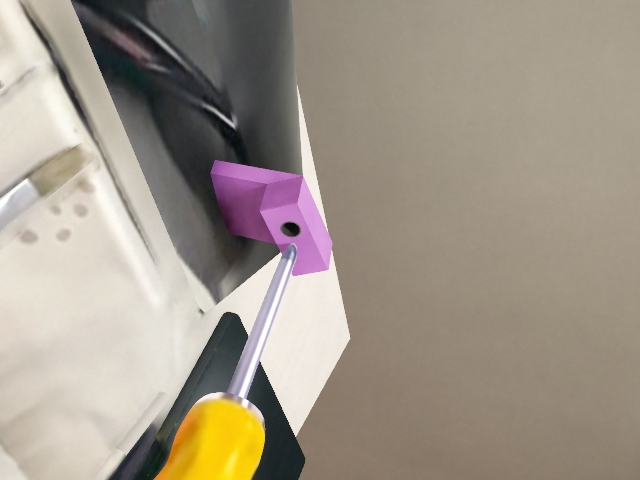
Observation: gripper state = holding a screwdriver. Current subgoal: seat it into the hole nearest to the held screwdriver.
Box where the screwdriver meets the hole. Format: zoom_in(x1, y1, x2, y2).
zoom_in(210, 210, 340, 340)
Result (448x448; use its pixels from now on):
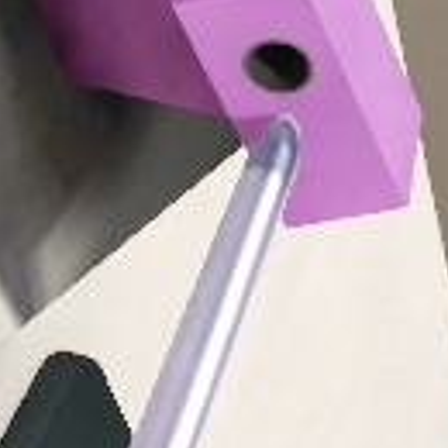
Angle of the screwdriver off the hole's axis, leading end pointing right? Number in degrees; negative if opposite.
+6
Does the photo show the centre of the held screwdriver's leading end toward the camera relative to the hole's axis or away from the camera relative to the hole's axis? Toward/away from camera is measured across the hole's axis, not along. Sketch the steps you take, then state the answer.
Leading end at (288, 122), hole at (278, 67)
Gap along the axis ≈ 0.8 mm
Pushed straight in, it lands at (289, 117)
Its miss has a component of 46.8 px away from the camera
Scale that way ≈ 7.05 px/mm
Offset = 46.8 / 7.05 = 6.6 mm
Final answer: away
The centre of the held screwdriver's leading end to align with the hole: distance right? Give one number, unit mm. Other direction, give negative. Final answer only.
-2.3
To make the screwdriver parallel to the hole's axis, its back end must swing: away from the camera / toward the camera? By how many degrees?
9° away
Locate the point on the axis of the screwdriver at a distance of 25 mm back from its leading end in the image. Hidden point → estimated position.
(234, 260)
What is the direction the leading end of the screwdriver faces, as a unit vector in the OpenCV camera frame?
[0.17, -0.52, 0.83]
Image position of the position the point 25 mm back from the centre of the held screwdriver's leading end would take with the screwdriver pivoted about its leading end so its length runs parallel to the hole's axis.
(253, 294)
